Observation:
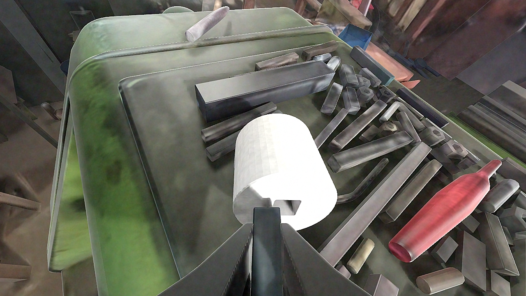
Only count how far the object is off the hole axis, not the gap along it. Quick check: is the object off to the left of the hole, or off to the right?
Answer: It's off to the left.

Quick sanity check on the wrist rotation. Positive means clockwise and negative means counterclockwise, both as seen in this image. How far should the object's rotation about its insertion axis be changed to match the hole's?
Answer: 10°

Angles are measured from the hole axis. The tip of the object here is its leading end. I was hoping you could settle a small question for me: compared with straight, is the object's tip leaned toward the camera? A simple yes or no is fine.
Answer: Yes

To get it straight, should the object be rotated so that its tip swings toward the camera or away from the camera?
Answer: Away from the camera

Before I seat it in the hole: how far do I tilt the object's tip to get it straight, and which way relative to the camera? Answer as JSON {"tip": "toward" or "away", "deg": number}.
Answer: {"tip": "away", "deg": 12}

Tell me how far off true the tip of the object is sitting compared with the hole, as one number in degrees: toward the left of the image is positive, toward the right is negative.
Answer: -6°

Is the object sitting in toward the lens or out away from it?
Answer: in

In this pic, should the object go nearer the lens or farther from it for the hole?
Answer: Farther
